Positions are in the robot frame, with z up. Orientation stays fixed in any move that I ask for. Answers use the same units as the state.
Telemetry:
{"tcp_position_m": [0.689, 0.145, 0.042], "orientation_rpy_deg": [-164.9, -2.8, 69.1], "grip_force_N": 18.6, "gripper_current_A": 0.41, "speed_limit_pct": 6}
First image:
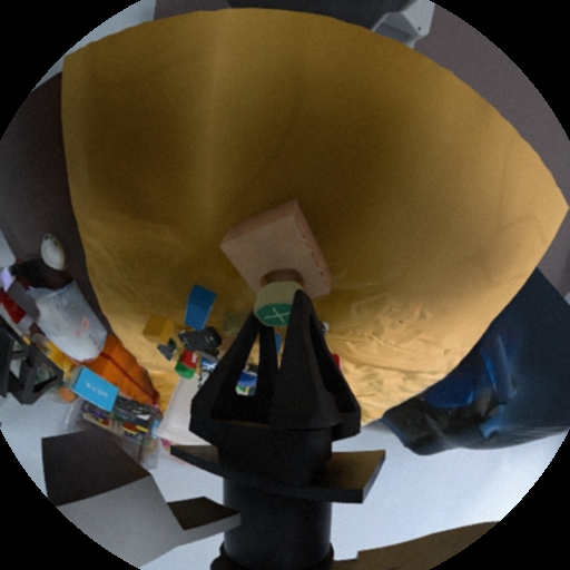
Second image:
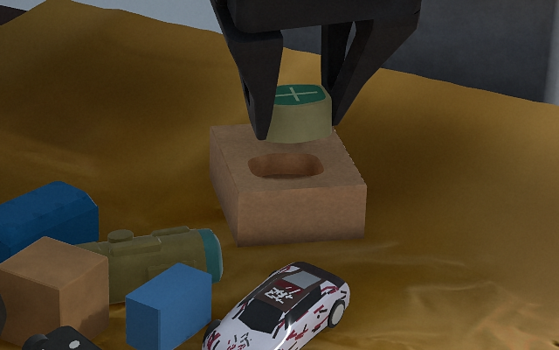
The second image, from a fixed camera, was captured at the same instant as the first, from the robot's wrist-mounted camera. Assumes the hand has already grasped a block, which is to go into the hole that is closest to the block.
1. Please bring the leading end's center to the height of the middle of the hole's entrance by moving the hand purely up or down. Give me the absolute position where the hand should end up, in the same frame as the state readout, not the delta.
[0.689, 0.145, 0.027]
